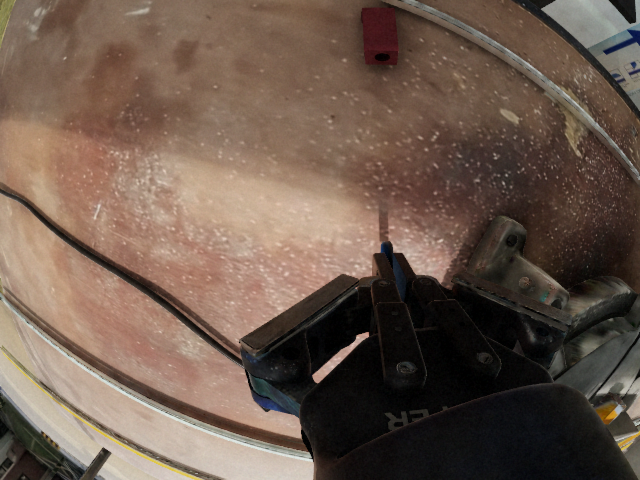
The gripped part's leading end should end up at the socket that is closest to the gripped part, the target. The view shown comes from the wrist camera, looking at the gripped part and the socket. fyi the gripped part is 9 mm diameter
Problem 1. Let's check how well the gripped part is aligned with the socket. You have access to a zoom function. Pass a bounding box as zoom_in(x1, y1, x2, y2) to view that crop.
zoom_in(220, 40, 550, 370)
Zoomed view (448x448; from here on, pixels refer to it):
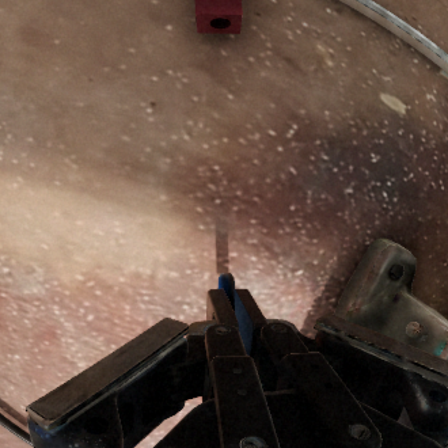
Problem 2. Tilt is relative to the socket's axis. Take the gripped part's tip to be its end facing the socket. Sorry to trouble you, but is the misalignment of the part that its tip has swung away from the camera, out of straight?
Yes
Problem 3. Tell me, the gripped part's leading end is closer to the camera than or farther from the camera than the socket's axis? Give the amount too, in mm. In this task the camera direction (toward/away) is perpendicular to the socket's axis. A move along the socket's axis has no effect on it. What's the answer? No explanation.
closer, 0.1 mm
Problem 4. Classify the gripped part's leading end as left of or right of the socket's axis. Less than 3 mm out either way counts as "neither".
neither
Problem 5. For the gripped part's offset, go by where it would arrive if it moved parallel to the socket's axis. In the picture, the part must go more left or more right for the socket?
More left
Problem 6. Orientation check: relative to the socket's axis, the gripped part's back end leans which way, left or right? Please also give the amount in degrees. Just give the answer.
right, 5°
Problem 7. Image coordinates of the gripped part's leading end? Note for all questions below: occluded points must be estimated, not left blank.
(226, 273)
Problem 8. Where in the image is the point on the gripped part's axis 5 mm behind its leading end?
(226, 284)
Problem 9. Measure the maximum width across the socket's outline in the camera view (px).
21 px
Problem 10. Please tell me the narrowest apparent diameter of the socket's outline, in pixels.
11 px
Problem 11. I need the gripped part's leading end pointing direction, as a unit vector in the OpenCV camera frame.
[0.00, -0.98, 0.19]
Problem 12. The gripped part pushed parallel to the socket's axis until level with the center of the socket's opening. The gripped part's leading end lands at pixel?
(224, 23)
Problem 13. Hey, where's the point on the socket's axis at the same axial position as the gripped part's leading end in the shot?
(221, 273)
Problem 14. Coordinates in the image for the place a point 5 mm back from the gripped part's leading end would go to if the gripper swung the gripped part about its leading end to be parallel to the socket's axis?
(225, 284)
